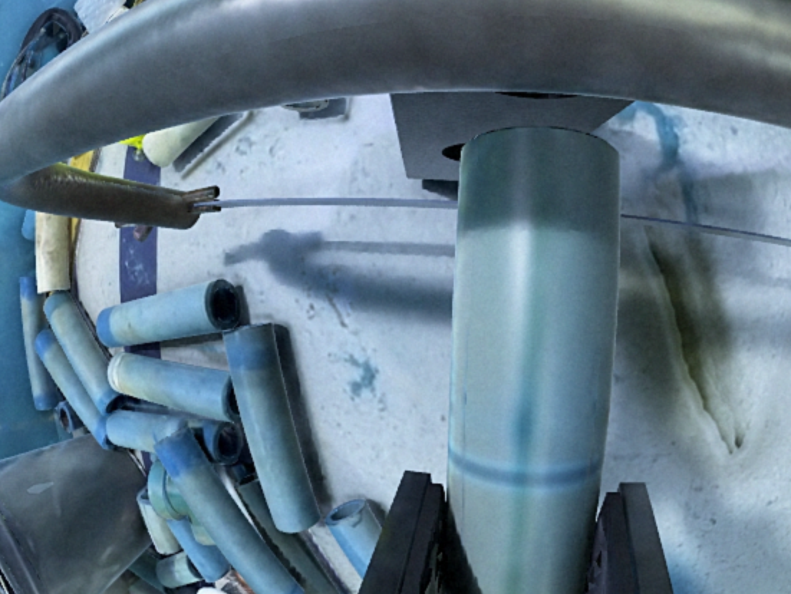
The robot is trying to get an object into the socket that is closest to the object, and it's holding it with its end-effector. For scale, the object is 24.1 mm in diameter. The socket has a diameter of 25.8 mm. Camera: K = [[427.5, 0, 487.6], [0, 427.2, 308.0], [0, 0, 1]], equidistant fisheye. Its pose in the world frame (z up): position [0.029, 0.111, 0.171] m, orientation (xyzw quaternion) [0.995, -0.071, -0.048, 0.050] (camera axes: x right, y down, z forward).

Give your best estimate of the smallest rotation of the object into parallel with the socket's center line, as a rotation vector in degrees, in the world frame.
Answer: [5, -1, 0]
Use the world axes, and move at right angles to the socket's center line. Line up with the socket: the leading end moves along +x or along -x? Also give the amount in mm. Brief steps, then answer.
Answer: Move right ≈ -0.4 mm, along [0.98, -0.19, 0.02]
Move to the far side ≈ -0.2 mm, along [0.02, 0.00, -1.00]
x: -0.4 × 0.98 + -0.2 × 0.02 = -0.4 mm
Final answer: -x, 0.4 mm
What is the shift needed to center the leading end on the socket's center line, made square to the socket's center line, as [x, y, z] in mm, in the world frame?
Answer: [-0.4, 0.1, 0.2]
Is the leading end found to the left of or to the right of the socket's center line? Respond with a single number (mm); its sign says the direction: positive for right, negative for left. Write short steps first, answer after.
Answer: Leading end at x=540, y=154, socket at x=539, y=69
Gap along the axis ≈ 14.6 mm
Pushed straight in, it lands at x=542, y=70
Its miss has a component of 2.7 px right
Scale that way ≈ 6.28 px/mm
Offset = 2.7 / 6.28 = 0.4 mm
Final answer: 0.4
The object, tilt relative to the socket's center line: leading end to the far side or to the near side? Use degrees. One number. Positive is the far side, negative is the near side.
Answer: 5
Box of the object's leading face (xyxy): [461, 124, 619, 176]
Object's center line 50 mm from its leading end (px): x=524, y=477
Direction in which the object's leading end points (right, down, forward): [0.05, -1.00, -0.03]
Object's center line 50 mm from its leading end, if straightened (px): x=524, y=466
